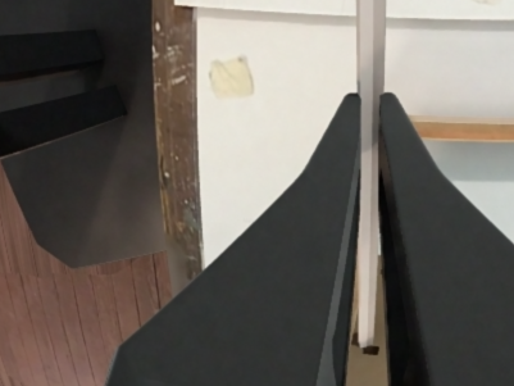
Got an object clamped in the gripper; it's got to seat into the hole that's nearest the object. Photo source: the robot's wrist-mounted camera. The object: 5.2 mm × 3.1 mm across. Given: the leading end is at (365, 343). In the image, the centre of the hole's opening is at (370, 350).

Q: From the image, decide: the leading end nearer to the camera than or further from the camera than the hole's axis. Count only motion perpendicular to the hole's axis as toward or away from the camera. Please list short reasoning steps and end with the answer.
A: Leading end at (365, 343), hole at (370, 350)
Gap along the axis ≈ 0.1 mm
Pushed straight in, it lands at (365, 343)
Its miss has a component of 6.7 px further from the camera
Scale that way ≈ 2.22 px/mm
Offset = 6.7 / 2.22 = 3.0 mm
=> Further
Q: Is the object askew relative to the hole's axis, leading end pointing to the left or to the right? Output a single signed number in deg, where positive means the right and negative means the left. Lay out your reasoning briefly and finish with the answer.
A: Leading end at (365, 343)
50 mm back along its center line: (367, 288)
If it were straight, that would be at (367, 290)
The difference has a component of 0.2 px to the right
At about 3.22 px/mm, that's 0.2 / 3.22 = 0.1 mm
Its back end leans asin(0.1 / 50) = 0° that way
=> 0
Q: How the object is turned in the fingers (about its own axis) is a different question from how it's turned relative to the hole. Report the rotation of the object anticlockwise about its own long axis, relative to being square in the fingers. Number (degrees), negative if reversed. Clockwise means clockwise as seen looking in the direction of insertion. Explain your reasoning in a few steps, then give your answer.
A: Across its leading end, its midline runs from (359, 344) to (372, 341)
Square in the fingers, that would run from (359, 343) to (372, 343)
So it's rolled about 15° anticlockwise
=> 15
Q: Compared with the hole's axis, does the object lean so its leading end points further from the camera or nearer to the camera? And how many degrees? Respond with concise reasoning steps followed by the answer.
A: Leading end at (365, 343)
50 mm back along its center line: (367, 288)
If it were straight, that would be at (367, 290)
The difference has a component of 2.0 px further from the camera
At about 2.65 px/mm, that's 2.0 / 2.65 = 0.8 mm
Its back end leans asin(0.8 / 50) = 1° that way, so its leading end points nearer to the camera
=> 1 deg nearer
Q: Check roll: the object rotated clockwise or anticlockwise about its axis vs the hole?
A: Anticlockwise
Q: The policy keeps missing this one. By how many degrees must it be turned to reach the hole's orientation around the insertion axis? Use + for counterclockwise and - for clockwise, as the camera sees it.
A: -23°
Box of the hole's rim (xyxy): [361, 344, 379, 355]
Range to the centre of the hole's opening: 22.0 cm
